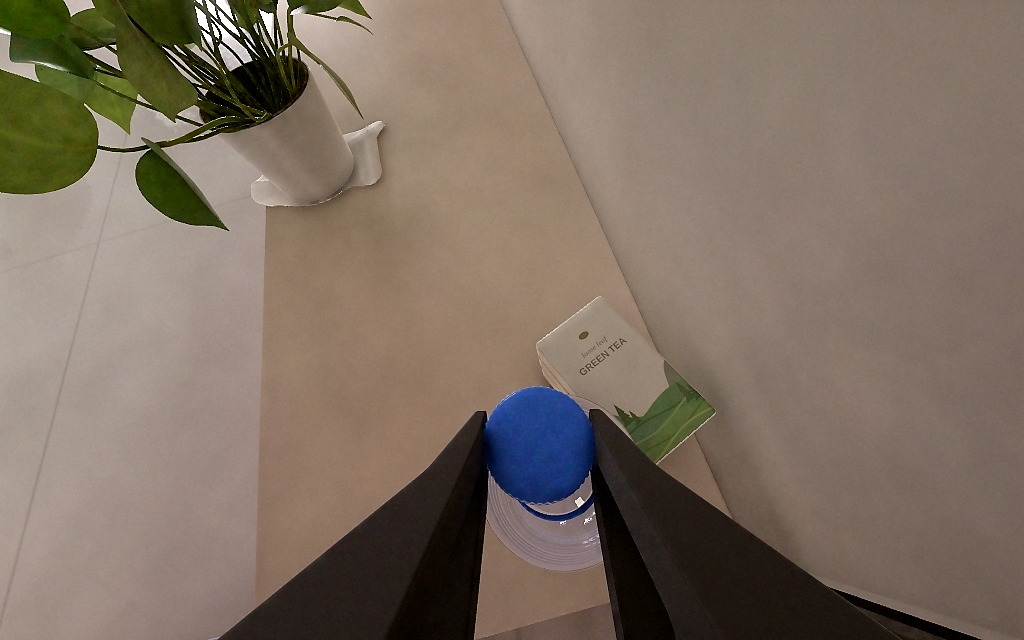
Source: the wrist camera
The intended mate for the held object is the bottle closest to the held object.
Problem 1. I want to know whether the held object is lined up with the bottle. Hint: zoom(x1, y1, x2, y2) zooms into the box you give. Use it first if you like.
zoom(440, 330, 640, 530)
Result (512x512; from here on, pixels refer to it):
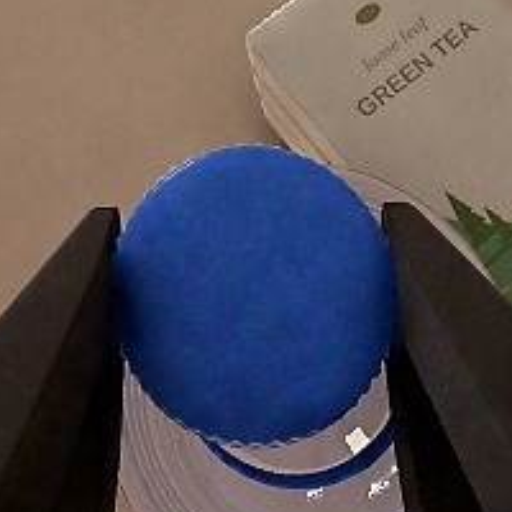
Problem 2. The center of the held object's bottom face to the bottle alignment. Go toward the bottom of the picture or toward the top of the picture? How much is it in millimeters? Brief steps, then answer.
Leading end at (251, 298), bottle at (289, 348)
Gap along the axis ≈ 7.0 mm
Pushed straight on, it lands at (256, 306)
Its miss has a component of 42.4 px toward the top of the picture
Scale that way ≈ 9.25 px/mm
Offset = 42.4 / 9.25 = 4.6 mm
Answer: down, 4.6 mm
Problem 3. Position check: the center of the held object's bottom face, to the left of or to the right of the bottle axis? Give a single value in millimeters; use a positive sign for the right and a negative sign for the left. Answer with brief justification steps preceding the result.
Leading end at (251, 298), bottle at (289, 348)
Gap along the axis ≈ 7.0 mm
Pushed straight on, it lands at (256, 306)
Its miss has a component of 31.2 px to the left
Scale that way ≈ 8.78 px/mm
Offset = 31.2 / 8.78 = 3.6 mm
Answer: -3.6
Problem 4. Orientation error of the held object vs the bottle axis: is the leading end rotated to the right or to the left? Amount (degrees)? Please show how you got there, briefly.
Leading end at (251, 298)
10 mm back along its center line: (252, 288)
If it were straight, that would be at (243, 287)
The difference has a component of 9.1 px to the right
At about 9.97 px/mm, that's 9.1 / 9.97 = 0.9 mm
Its rear end leans asin(0.9 / 10) = 5° that way, so its leading end points to the left
Answer: left, 5°
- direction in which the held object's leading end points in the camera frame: [0.05, 0.40, 0.92]
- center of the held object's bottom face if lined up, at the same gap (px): (285, 343)
